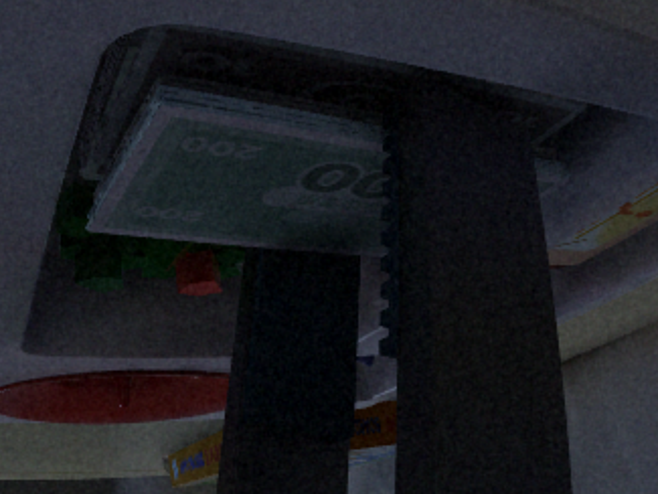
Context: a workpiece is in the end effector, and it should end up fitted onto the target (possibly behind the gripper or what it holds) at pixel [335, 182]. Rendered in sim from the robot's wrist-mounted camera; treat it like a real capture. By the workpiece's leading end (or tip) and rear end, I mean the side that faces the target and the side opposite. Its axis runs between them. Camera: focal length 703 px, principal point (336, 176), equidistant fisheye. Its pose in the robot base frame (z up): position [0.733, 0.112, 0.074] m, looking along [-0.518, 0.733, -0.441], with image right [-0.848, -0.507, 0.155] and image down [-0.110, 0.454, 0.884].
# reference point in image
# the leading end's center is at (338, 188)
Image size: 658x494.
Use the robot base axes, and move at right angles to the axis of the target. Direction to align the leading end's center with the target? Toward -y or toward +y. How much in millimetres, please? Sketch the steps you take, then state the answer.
Move to the right ≈ -0.3 mm, along [-0.82, -0.58, 0.00]
Move further from the camera ≈ 3.4 mm, along [-0.58, 0.82, 0.00]
y: -0.3 × -0.58 + 3.4 × 0.82 = 3.0 mm
Answer: 3.0 mm +y
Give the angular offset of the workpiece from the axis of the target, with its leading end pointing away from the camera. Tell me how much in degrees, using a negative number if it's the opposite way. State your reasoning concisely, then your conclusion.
Leading end at (338, 188)
10 mm back along its center line: (348, 240)
If it were straight, that would be at (348, 240)
The difference has a component of 0.3 px nearer to the camera
At about 2.08 px/mm, that's 0.3 / 2.08 = 0.1 mm
Its rear end leans asin(0.1 / 10) = 1° that way, so its leading end points further from the camera
Answer: +1
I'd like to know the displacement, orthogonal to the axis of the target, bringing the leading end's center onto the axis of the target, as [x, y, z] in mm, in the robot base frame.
[-1.7, 2.9, 0.0]
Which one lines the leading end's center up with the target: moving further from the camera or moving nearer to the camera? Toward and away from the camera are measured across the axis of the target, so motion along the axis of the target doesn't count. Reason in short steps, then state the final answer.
Leading end at (338, 188), target at (335, 182)
Gap along the axis ≈ 2.9 mm
Pushed straight on, it lands at (336, 174)
Its miss has a component of 8.1 px nearer to the camera
Scale that way ≈ 2.42 px/mm
Offset = 8.1 / 2.42 = 3.3 mm
Answer: Further
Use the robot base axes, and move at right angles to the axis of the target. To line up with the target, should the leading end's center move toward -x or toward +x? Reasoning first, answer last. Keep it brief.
Move to the right ≈ -0.3 mm, along [-0.82, -0.58, 0.00]
Move further from the camera ≈ 3.4 mm, along [-0.58, 0.82, 0.00]
x: -0.3 × -0.82 + 3.4 × -0.58 = -1.7 mm
Answer: -x
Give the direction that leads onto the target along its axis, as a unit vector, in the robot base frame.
[0.00, 0.00, -1.00]
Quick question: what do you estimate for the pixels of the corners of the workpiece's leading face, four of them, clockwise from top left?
(160, 81), (568, 163), (439, 248), (86, 214)
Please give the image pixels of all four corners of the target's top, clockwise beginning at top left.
(159, 83), (561, 157), (437, 239), (90, 209)
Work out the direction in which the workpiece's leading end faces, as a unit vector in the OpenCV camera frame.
[-0.16, -0.88, 0.46]
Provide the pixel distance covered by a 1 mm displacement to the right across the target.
5.5
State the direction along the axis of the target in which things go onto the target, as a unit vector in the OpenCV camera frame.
[-0.15, -0.88, 0.44]
